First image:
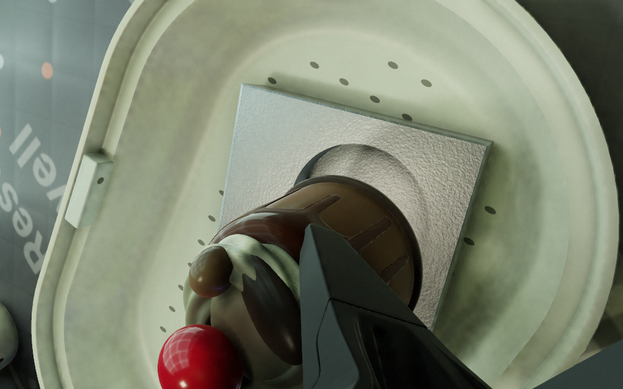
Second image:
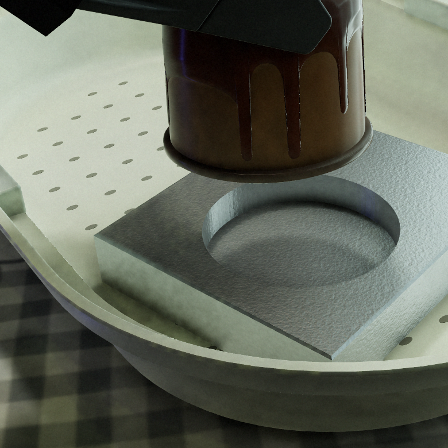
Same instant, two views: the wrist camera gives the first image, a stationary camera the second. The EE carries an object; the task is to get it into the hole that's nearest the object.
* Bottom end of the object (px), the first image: (340, 258)
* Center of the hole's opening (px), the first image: (354, 218)
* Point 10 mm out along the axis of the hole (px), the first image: (346, 223)
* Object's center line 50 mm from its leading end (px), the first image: (257, 316)
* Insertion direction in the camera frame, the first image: [0.42, -0.16, 0.89]
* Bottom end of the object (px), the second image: (267, 139)
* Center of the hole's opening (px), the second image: (299, 225)
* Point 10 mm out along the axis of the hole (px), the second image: (299, 200)
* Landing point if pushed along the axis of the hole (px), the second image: (270, 232)
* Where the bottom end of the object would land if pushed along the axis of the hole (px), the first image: (370, 235)
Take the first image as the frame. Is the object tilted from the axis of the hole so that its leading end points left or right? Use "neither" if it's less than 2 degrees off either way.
Right
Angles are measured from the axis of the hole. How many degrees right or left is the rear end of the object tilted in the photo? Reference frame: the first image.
6° left.
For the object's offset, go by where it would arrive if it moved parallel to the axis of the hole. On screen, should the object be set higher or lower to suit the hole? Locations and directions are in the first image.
higher
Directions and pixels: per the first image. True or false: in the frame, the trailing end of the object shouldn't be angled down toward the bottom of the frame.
True
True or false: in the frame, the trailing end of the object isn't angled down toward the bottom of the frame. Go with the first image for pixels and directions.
False
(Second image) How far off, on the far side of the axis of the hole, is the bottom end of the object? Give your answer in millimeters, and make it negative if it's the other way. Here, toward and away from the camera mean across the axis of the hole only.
-3.4
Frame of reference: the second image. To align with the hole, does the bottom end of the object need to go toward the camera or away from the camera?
Away
